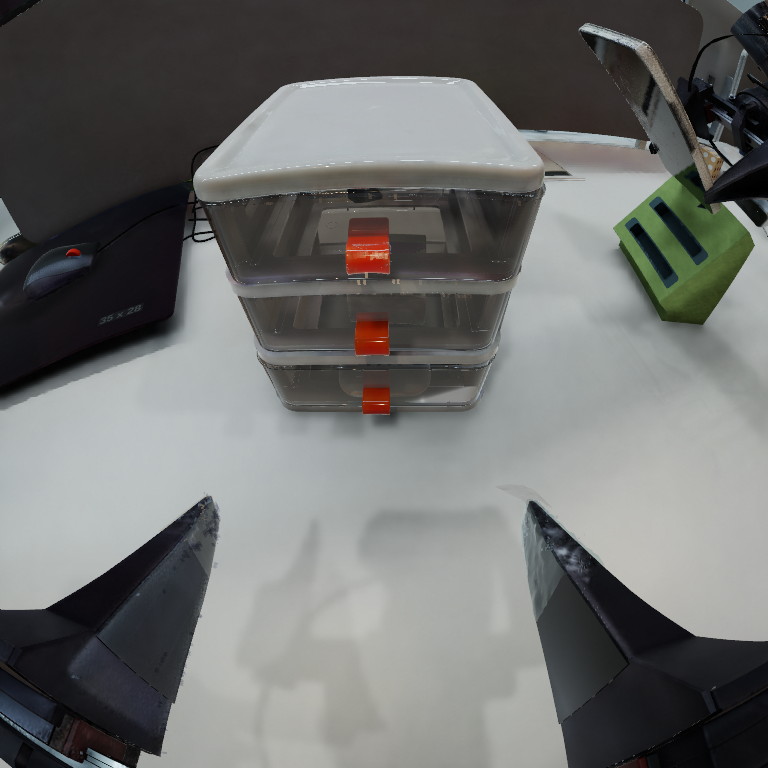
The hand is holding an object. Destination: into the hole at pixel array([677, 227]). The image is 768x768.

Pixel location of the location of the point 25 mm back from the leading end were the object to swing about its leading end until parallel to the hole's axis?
(681, 170)
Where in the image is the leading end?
(692, 188)
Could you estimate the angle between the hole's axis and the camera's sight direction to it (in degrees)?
43.3
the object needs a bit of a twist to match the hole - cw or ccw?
cw
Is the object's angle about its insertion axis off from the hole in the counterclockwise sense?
Yes.
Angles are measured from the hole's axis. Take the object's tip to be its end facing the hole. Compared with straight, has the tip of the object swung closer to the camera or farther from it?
farther
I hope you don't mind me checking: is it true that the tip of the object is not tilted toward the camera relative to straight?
Yes
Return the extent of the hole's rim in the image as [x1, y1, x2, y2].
[653, 201, 703, 257]
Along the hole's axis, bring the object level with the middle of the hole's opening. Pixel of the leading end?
(702, 203)
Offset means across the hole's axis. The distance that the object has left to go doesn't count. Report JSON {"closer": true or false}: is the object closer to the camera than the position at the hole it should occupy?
{"closer": false}
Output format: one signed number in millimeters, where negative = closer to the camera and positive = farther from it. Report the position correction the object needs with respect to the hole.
-6.9
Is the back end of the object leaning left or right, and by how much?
Right, 7.6°
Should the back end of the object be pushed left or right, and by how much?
Left, 7.6°
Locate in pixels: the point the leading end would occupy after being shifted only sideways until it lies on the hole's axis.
(667, 213)
